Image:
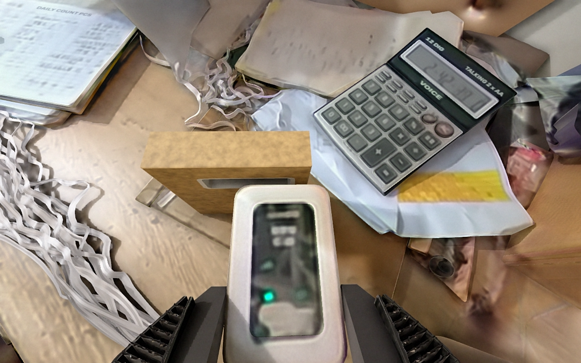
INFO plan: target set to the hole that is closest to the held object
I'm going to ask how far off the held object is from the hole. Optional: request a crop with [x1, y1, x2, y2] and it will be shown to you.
[140, 63, 440, 363]
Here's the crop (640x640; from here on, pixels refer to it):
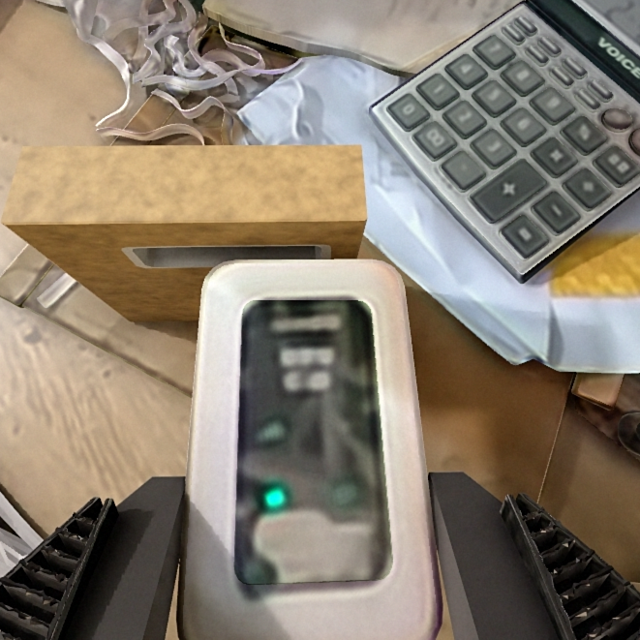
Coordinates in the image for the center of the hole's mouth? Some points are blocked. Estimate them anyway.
[230, 256]
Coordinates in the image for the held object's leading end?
[303, 264]
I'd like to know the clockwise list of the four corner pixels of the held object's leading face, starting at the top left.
[218, 257], [385, 254], [378, 270], [226, 273]
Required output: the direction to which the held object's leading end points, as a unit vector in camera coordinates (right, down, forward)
[-0.03, -0.92, 0.38]
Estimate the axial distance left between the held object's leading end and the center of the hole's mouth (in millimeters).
7.5
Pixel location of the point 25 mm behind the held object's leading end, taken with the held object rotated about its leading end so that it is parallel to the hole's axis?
[304, 342]
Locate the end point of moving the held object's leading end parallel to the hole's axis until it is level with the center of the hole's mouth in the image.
[303, 242]
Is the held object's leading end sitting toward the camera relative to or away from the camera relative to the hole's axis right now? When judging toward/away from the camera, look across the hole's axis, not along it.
Toward
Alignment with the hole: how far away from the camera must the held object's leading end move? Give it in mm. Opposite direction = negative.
12.3
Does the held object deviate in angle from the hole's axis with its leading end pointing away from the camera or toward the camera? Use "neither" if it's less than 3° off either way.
neither
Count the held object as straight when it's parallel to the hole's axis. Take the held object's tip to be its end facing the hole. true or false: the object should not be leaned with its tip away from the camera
false
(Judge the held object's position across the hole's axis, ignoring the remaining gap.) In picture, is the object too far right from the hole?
Yes
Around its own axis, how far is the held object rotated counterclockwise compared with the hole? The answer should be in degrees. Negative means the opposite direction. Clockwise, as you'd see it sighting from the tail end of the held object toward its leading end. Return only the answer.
-0.1
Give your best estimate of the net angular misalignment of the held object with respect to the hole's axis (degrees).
1.6
